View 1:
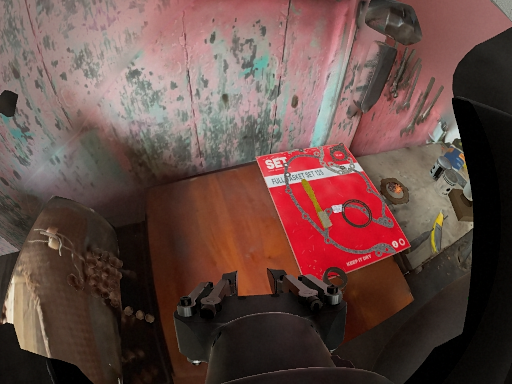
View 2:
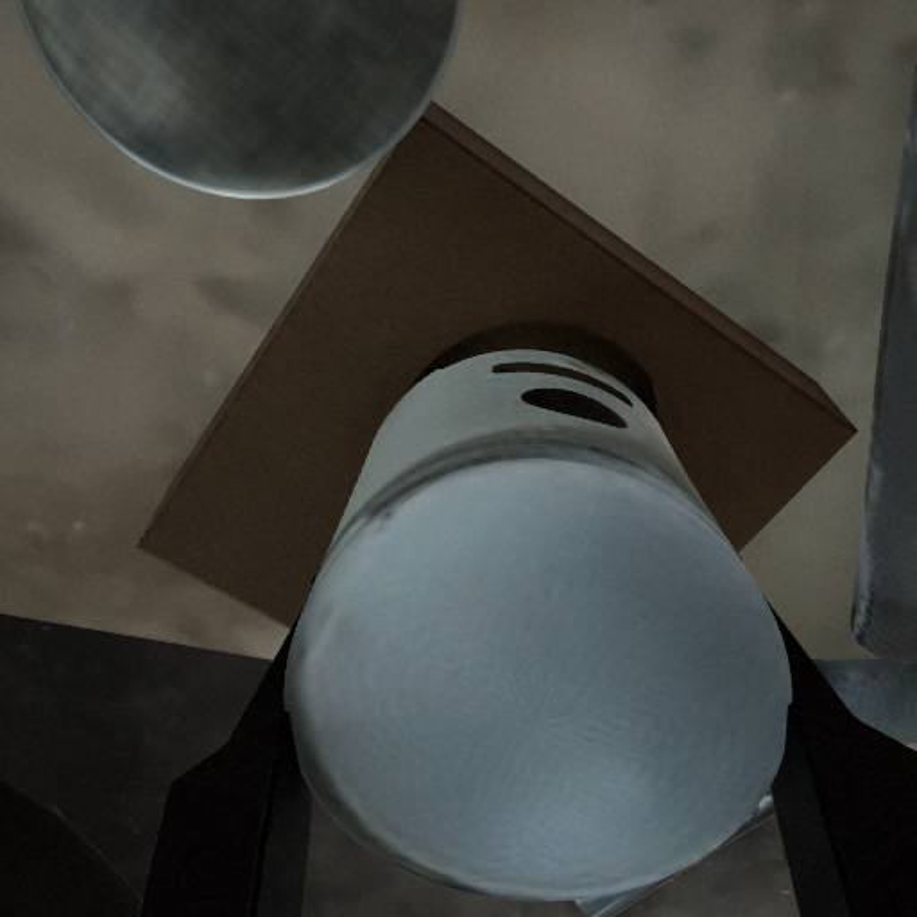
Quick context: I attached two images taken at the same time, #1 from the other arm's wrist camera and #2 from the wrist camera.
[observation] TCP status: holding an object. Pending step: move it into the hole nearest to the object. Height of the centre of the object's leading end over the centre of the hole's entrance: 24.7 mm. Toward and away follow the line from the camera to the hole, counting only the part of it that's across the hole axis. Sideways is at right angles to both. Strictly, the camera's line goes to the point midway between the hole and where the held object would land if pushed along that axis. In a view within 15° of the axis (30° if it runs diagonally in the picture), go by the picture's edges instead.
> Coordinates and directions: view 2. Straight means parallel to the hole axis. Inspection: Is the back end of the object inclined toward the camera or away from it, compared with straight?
The back end is inclined 9° toward the camera.

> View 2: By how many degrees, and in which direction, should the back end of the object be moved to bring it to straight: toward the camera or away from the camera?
9°, away from the camera

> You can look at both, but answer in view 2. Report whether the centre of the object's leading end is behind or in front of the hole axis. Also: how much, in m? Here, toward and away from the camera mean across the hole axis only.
in front, 0.0042 m

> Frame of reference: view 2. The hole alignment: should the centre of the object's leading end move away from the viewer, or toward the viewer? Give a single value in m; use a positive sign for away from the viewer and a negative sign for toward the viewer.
0.0042
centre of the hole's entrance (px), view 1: [466, 199]
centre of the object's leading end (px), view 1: [469, 194]
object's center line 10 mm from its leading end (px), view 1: [471, 192]
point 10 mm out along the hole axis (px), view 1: [468, 197]
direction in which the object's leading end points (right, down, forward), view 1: [0.09, 0.70, 0.71]
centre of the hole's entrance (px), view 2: [526, 456]
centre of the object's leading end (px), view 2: [515, 501]
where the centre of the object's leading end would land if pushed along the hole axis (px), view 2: [508, 440]
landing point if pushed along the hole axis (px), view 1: [465, 199]

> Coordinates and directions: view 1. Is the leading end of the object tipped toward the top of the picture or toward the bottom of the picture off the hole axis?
down
